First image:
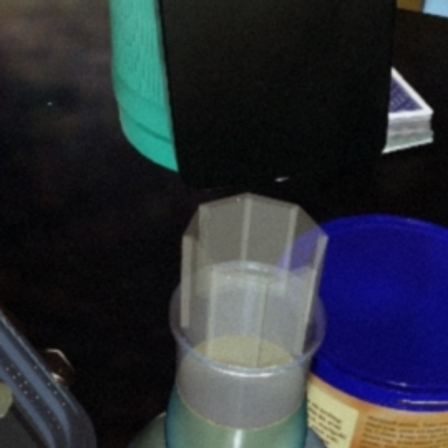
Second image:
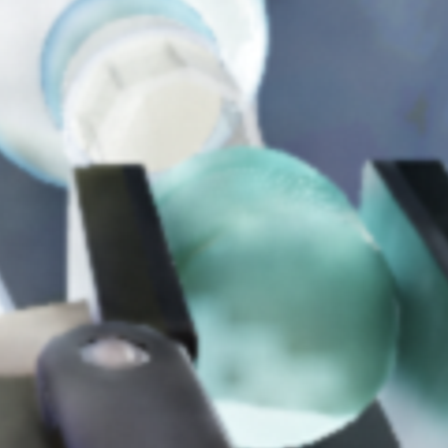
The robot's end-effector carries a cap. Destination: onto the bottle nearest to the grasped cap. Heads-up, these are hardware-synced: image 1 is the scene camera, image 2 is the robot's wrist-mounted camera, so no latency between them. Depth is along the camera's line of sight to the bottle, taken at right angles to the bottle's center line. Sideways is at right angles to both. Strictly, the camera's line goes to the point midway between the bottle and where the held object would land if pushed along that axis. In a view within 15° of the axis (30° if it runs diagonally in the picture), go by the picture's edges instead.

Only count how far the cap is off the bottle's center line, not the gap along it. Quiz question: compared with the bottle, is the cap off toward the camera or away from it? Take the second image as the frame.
Away from it
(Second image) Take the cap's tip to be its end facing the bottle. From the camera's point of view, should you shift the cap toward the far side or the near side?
The near side
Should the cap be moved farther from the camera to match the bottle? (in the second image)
No
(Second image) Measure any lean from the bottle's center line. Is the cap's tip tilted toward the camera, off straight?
Yes.
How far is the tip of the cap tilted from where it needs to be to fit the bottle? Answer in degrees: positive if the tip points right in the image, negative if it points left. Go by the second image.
+2°
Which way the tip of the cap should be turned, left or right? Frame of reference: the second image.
It should be turned to the left.
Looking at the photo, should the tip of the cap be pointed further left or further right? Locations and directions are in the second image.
It should be pointed further left.
